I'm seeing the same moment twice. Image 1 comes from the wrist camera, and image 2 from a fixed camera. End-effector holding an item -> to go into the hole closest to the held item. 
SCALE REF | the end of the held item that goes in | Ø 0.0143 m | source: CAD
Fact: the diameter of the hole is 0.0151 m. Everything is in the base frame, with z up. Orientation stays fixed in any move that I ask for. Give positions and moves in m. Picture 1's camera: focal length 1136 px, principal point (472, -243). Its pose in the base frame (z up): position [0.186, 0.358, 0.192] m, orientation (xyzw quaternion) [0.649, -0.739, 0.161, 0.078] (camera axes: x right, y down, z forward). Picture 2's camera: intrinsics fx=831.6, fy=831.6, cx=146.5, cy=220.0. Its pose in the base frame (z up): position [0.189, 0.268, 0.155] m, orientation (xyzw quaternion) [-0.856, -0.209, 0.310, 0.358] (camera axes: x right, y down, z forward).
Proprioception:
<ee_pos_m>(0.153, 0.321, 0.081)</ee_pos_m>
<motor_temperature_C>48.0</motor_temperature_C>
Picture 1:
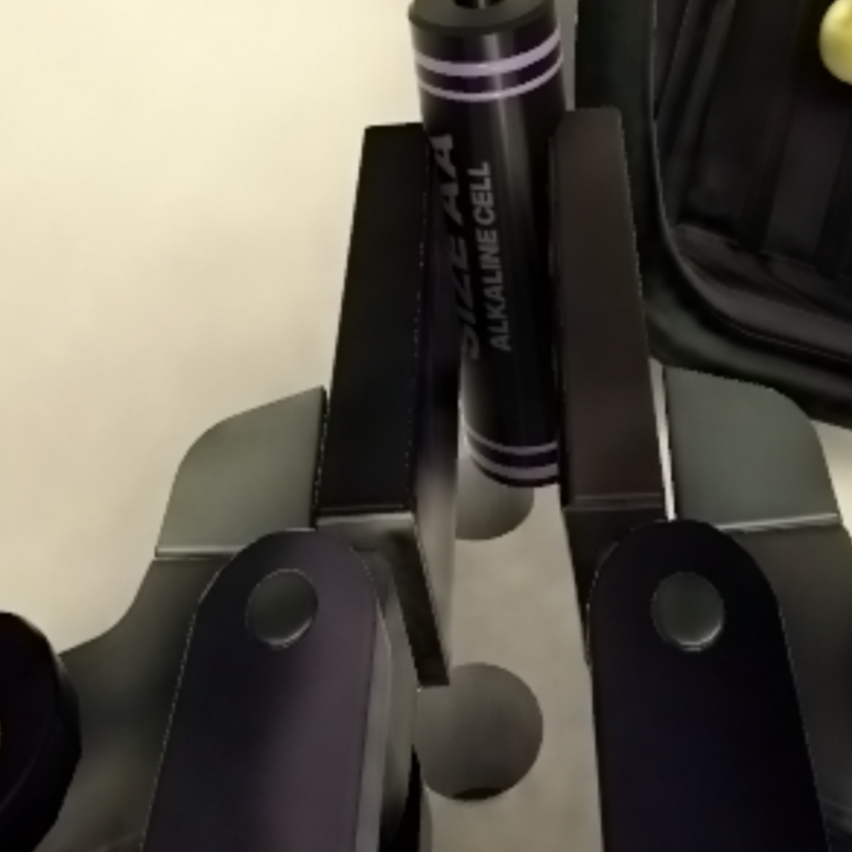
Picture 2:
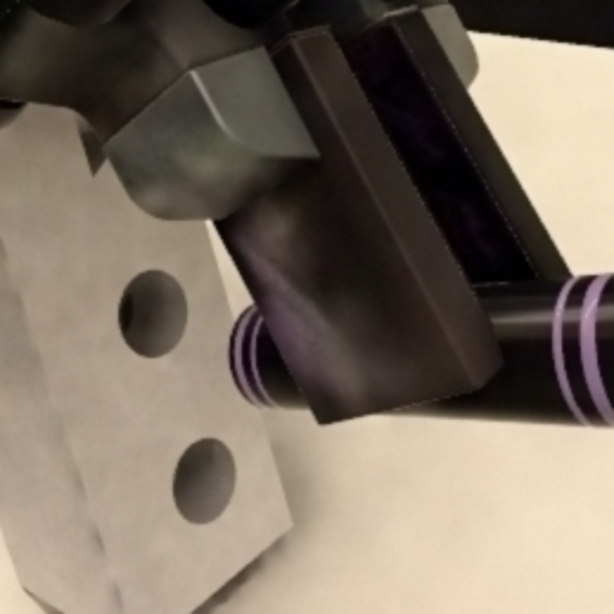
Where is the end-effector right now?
(0.153, 0.321, 0.081)

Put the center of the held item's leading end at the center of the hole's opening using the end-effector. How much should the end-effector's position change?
(-0.032, 0.008, -0.010)
